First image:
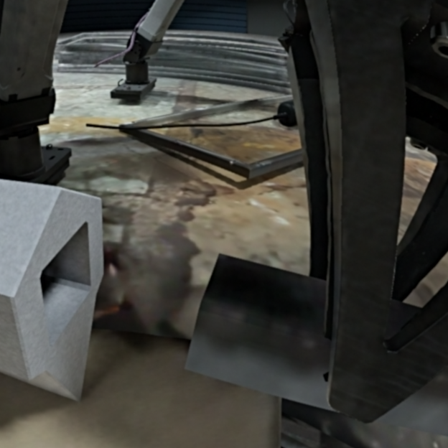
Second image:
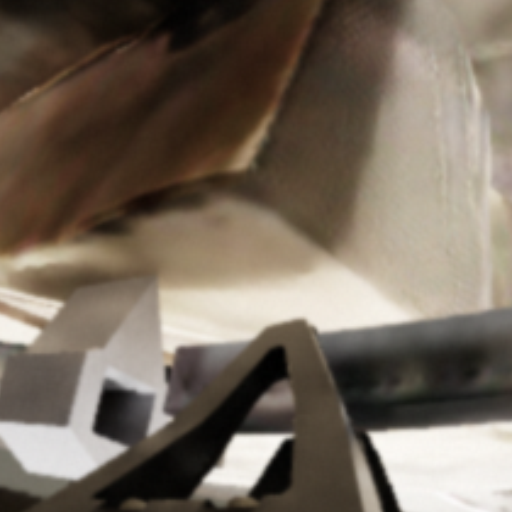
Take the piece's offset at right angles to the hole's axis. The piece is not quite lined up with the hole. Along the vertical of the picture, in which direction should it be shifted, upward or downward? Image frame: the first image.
Downward

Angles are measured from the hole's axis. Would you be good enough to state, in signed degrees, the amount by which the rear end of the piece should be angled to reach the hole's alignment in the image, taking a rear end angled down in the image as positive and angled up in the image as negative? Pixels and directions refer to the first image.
-2.9°

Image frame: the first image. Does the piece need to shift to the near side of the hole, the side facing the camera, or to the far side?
near

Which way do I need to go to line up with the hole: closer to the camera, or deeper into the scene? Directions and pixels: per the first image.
Closer to the camera.

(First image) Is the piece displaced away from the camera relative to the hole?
Yes
